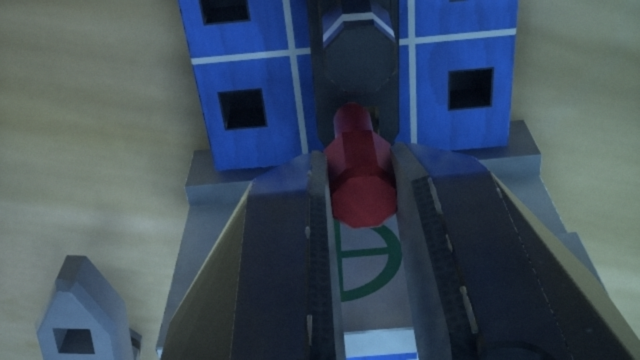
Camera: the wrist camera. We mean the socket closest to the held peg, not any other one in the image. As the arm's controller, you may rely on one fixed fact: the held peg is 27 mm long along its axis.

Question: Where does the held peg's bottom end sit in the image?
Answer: (350, 112)
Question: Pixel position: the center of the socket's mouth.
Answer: (358, 125)
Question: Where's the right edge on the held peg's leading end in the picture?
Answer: (365, 110)
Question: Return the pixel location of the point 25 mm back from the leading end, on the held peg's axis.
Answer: (363, 194)
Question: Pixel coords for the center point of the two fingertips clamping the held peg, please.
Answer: (358, 160)
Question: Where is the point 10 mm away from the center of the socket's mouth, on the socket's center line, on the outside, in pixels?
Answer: (361, 155)
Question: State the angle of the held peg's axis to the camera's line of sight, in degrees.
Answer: 29°
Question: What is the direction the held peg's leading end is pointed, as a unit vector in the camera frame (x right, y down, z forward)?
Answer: [-0.03, -0.57, 0.82]
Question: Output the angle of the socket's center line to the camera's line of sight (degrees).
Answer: 31°
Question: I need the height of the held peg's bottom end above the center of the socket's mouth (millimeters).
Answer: 1 mm
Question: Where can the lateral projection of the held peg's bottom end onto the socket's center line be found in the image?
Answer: (358, 129)
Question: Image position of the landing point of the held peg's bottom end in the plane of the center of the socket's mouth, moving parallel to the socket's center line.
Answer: (350, 108)
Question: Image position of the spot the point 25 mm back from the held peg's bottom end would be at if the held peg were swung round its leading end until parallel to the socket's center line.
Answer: (359, 195)
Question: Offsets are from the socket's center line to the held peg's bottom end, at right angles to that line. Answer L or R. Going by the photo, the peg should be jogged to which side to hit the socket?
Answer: R
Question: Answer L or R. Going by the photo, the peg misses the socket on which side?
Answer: L
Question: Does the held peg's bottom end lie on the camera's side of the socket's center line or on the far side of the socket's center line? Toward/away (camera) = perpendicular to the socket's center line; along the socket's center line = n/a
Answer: camera's side
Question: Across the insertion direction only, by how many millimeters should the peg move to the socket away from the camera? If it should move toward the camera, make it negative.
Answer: +4 mm
